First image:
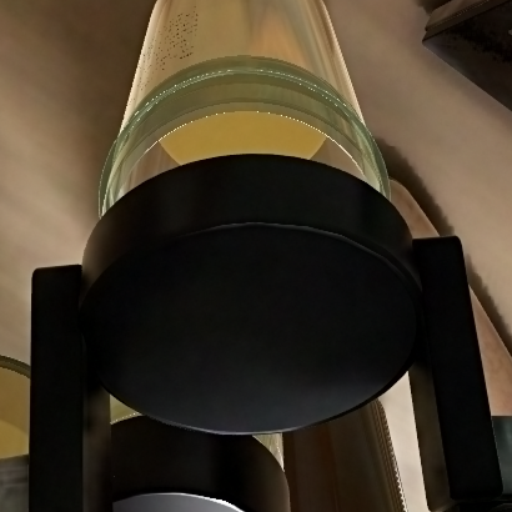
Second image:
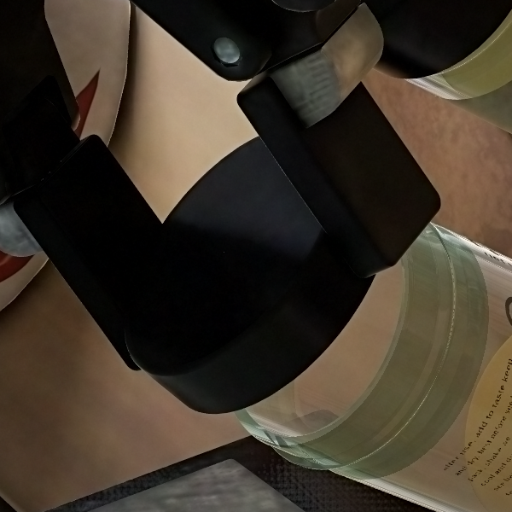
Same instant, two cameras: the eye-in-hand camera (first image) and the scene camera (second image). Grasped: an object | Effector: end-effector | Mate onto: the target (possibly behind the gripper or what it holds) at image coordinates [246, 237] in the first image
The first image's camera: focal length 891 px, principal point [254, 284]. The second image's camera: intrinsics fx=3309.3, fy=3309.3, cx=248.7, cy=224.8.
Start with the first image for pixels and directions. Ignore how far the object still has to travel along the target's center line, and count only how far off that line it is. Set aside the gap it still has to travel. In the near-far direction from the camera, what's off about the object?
It's too far from the camera.
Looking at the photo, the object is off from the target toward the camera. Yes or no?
No
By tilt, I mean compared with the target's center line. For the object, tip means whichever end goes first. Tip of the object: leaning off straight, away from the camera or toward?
Toward
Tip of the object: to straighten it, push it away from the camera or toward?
Away
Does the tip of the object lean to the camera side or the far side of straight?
It leans to the camera side, by 16.1°.
